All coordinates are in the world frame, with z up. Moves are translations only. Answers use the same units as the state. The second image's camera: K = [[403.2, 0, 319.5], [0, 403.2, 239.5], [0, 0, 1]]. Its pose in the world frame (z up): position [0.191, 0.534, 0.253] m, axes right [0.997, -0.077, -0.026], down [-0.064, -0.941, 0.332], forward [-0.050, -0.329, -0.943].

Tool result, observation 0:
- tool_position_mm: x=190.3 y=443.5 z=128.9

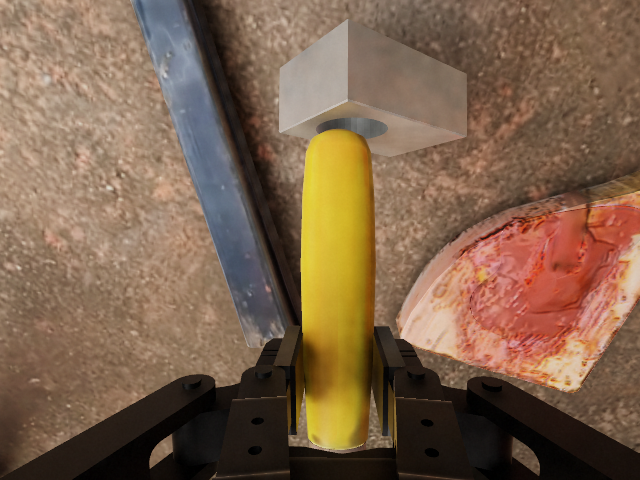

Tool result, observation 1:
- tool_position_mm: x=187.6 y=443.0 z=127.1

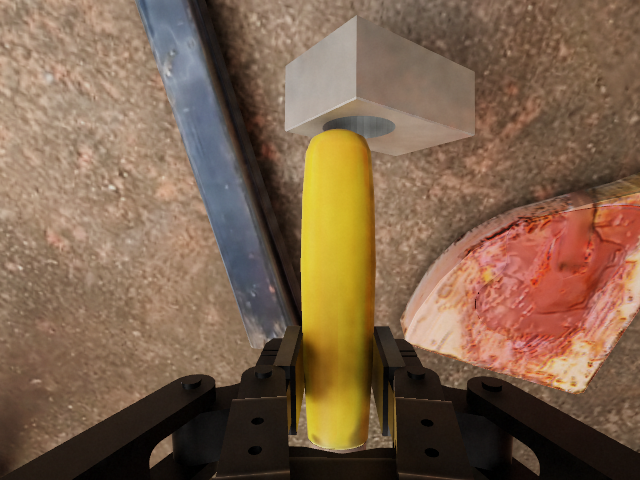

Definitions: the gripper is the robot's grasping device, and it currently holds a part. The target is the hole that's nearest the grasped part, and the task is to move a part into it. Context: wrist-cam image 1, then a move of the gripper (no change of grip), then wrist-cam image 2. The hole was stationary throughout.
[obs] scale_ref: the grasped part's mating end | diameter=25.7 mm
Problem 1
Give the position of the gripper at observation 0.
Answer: x=190.3 y=443.5 z=128.9
